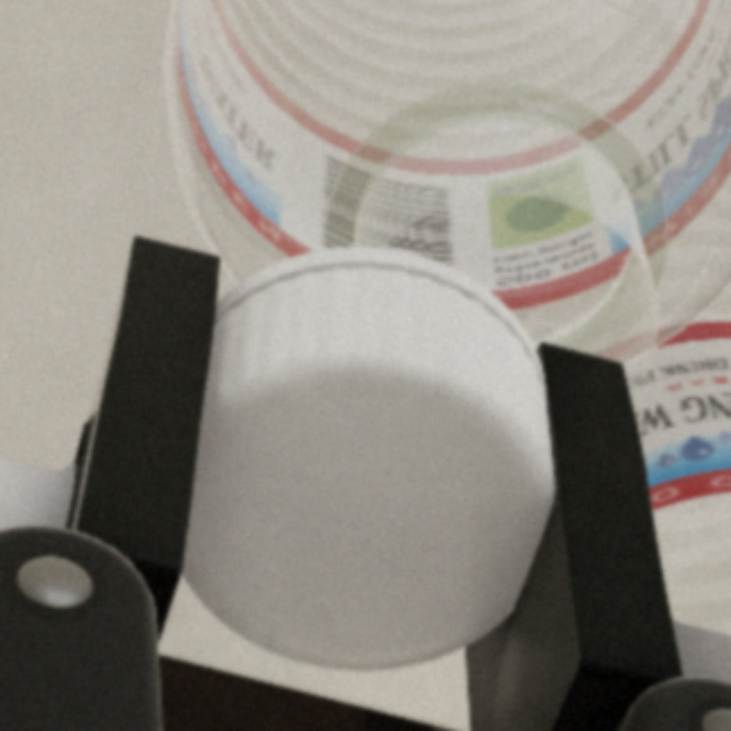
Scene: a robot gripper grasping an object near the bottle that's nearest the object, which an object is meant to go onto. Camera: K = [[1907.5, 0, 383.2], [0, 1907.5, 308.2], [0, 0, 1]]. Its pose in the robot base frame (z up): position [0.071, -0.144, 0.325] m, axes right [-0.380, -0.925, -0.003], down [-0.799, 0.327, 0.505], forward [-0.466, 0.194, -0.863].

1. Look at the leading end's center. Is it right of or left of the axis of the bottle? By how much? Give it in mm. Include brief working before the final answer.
Leading end at (361, 408), bottle at (495, 247)
Gap along the axis ≈ 23.1 mm
Pushed straight on, it lands at (364, 262)
Its miss has a component of 131.4 px left
Scale that way ≈ 11.56 px/mm
Offset = 131.4 / 11.56 = 11.4 mm
Answer: Left, 11.4 mm

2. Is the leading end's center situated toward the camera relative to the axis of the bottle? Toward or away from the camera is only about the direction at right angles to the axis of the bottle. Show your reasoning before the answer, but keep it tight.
Leading end at (361, 408), bottle at (495, 247)
Gap along the axis ≈ 23.1 mm
Pushed straight on, it lands at (364, 262)
Its miss has a component of 9.0 px away from the camera
Scale that way ≈ 10.13 px/mm
Offset = 9.0 / 10.13 = 0.9 mm
Answer: No

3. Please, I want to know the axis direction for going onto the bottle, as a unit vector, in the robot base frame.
[0.00, 0.00, -1.00]

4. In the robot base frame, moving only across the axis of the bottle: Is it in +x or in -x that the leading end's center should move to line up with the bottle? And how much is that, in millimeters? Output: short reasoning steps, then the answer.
Move right ≈ 11.4 mm, along [-0.34, -0.94, 0.00]
Move away from the camera ≈ -0.9 mm, along [-0.94, 0.34, 0.00]
x: 11.4 × -0.34 + -0.9 × -0.94 = -3.0 mm
Answer: -x, 3.0 mm

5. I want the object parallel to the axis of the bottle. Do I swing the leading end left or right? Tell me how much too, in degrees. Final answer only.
0°

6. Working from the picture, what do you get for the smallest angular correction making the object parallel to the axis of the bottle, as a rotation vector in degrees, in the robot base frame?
[0, 0, 0]

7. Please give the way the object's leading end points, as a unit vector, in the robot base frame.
[0.00, 0.00, -1.00]
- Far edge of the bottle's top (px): (498, 393)
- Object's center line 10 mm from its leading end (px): (359, 485)
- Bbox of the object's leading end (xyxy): [176, 248, 546, 554]
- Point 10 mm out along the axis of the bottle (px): (501, 306)
